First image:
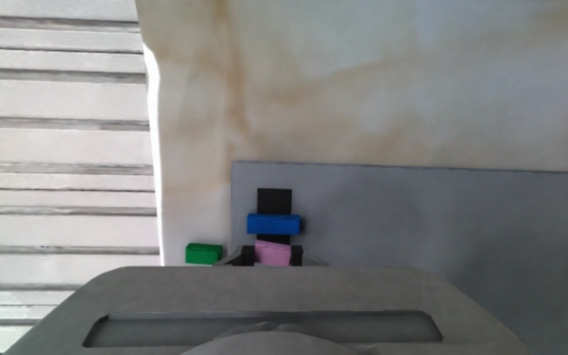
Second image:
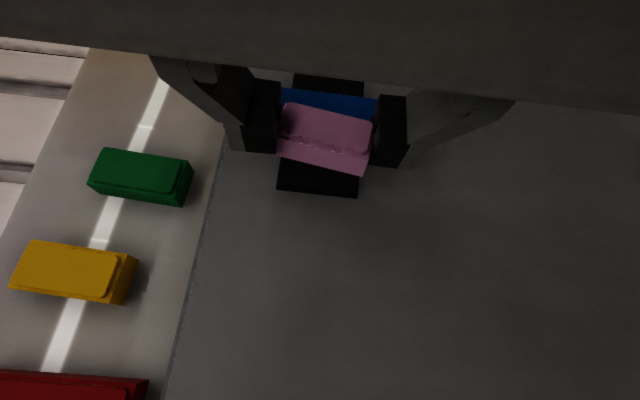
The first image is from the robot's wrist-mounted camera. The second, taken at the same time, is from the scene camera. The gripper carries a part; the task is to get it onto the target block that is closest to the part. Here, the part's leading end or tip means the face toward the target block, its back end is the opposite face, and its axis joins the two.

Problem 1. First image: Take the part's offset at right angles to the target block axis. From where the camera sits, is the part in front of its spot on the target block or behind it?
behind
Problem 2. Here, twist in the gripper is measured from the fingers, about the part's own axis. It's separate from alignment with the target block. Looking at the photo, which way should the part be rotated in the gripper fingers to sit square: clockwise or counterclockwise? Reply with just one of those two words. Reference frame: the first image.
counterclockwise
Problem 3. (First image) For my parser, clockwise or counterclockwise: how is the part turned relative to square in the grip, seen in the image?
clockwise
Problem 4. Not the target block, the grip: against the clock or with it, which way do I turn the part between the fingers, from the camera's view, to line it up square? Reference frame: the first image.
against
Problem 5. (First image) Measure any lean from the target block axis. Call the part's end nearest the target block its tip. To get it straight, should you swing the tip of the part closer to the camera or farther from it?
closer
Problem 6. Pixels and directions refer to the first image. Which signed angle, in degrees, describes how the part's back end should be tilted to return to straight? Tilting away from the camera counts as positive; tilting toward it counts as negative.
+7.5°
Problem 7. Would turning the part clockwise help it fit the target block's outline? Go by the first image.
No.
